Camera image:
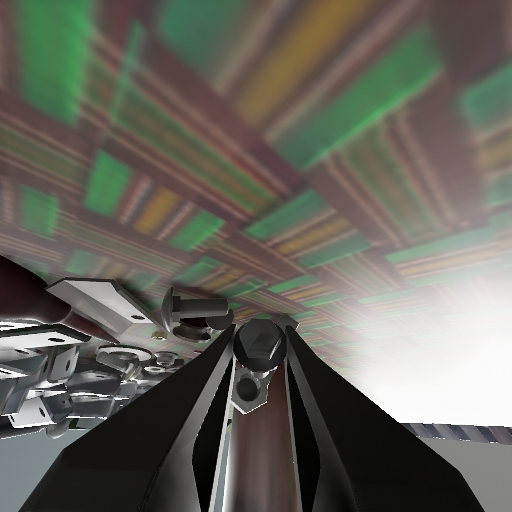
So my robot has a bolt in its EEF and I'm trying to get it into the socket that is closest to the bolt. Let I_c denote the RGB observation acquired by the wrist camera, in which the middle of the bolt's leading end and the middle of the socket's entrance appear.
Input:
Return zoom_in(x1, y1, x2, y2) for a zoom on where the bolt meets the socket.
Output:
zoom_in(190, 330, 300, 440)
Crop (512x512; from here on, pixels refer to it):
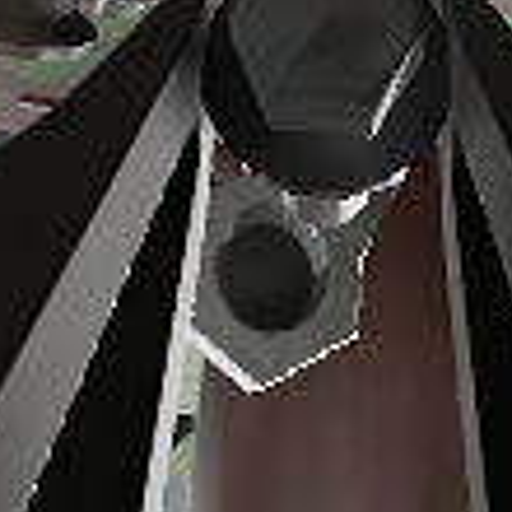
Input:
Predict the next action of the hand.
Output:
Tilt the bolt's rear end 5° right and 14° down in the image, pivoting on its leading end. Move the bolt 4.7 mm left and 6.6 mm down in the image. Then slide it straight in.
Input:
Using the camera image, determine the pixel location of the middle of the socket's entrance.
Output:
(273, 264)
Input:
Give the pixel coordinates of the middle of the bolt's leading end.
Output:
(324, 183)
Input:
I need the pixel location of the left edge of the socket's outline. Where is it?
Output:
(214, 263)
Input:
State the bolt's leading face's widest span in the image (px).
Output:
94 px
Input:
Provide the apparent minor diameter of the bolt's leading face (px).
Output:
88 px
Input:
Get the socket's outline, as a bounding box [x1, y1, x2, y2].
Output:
[215, 200, 329, 333]
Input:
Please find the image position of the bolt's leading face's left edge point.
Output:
(278, 184)
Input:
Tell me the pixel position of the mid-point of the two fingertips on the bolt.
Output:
(328, 22)
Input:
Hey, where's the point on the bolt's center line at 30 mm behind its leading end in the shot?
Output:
(327, 48)
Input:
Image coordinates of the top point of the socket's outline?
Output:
(274, 199)
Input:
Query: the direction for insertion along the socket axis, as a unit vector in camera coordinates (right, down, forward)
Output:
[-0.09, 0.59, 0.81]
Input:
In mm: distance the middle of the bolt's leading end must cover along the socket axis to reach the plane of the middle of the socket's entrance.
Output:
Can't tell exactly from nearly end-on: roughly 12 to 28 mm. A look from the side would help.
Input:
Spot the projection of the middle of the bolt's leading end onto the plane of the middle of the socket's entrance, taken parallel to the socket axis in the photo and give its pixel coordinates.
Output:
(311, 204)
